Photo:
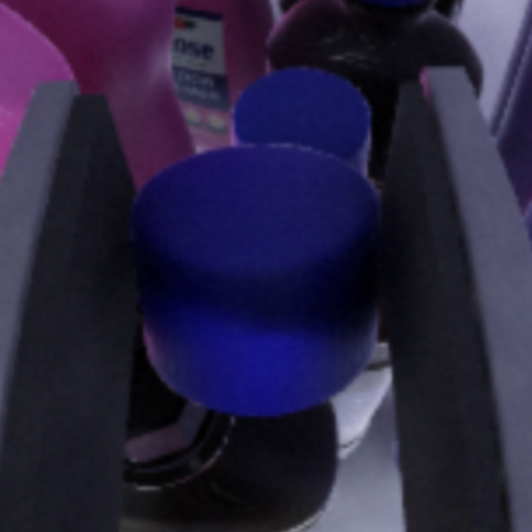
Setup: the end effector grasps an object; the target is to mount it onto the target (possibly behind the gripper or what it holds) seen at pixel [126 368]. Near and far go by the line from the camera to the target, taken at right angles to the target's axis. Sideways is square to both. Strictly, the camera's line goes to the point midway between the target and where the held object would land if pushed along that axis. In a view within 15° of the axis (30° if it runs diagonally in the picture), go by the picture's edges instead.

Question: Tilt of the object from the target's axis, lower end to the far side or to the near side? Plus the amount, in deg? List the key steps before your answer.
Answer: If it were straight, the object would be seen about 24° from end-on
It's seen about 47° from end-on
Its back end leans 47 - 24 = 23° to the far side, so its lower end points to the near side
Answer: Near side, 23°
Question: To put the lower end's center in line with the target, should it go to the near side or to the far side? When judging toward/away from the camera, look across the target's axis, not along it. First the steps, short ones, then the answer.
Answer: Lower end at (261, 328), target at (126, 368)
Gap along the axis ≈ 16.9 mm
Pushed straight on, it lands at (264, 374)
Its miss has a component of 49.1 px to the near side
Scale that way ≈ 6.22 px/mm
Offset = 49.1 / 6.22 = 7.9 mm
Answer: Far side
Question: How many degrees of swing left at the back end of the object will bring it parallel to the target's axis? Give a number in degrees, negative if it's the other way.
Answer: 7
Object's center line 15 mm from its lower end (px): (256, 227)
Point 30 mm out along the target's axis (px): (69, 270)
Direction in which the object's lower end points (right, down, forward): [0.04, 0.87, 0.49]
